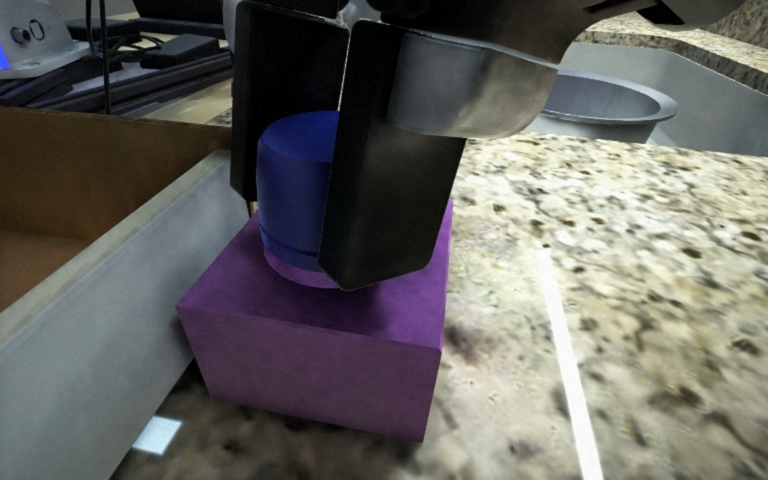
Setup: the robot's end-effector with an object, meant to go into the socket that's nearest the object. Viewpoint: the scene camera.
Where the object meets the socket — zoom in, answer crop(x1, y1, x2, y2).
crop(200, 80, 480, 360)
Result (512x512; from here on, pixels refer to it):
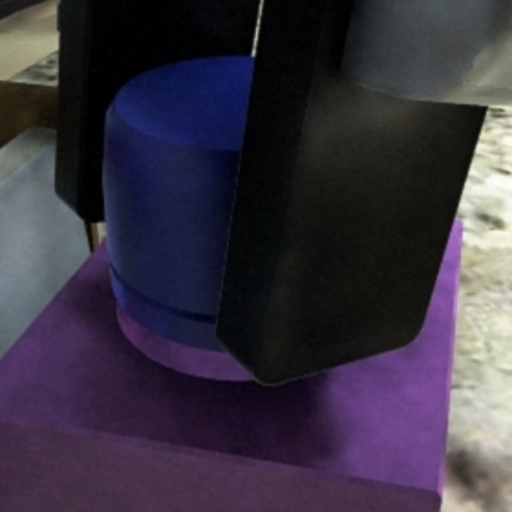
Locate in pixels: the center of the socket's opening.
(247, 293)
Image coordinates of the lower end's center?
(251, 271)
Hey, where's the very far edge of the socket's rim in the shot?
(245, 227)
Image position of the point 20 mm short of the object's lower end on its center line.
(245, 111)
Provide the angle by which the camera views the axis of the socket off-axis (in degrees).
54°
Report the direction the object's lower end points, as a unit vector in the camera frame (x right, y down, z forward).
[-0.04, 0.80, 0.60]
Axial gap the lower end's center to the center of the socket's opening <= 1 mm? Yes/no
no
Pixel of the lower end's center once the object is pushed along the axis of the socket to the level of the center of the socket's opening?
(252, 314)
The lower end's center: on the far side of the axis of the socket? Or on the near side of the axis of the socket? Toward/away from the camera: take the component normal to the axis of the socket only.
near side
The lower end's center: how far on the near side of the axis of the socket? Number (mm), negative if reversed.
4.4
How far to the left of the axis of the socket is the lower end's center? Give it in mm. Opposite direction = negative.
-0.5
